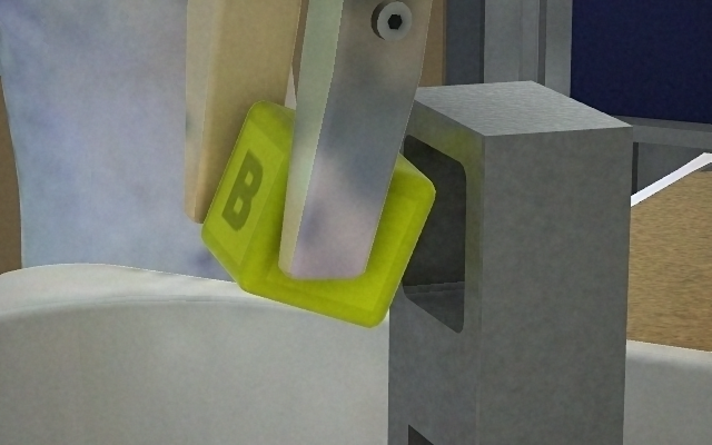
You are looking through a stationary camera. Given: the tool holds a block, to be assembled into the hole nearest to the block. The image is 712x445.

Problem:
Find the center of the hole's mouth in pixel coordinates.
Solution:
(433, 232)

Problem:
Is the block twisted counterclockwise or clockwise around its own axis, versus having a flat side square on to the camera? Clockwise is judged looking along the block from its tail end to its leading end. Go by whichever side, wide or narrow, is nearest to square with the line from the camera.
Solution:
Clockwise

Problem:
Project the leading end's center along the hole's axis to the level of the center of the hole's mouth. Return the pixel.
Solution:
(432, 231)

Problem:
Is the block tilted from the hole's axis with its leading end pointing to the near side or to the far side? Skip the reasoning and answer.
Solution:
Far side

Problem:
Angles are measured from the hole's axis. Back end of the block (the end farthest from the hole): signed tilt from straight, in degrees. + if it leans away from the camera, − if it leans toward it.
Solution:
-7°

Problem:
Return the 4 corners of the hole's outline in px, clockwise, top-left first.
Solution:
(403, 131), (466, 166), (463, 337), (401, 294)

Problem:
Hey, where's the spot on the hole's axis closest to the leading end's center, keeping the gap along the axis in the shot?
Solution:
(386, 236)

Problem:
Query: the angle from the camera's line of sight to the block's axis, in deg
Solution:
65°

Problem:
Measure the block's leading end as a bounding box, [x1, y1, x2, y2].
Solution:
[333, 141, 443, 332]

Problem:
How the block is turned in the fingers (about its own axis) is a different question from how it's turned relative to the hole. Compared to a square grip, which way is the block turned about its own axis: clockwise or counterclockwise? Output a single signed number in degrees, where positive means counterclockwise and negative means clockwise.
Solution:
-6

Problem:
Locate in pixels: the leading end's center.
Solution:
(386, 235)

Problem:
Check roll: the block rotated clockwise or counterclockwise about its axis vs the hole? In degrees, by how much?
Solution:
Clockwise, 6°

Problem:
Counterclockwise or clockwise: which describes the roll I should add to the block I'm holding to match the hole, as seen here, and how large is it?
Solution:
Counterclockwise, 6°.

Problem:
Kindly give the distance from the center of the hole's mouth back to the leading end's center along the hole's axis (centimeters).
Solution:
1.1 cm

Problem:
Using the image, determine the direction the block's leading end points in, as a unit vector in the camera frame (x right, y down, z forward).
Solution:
[0.87, 0.27, 0.42]
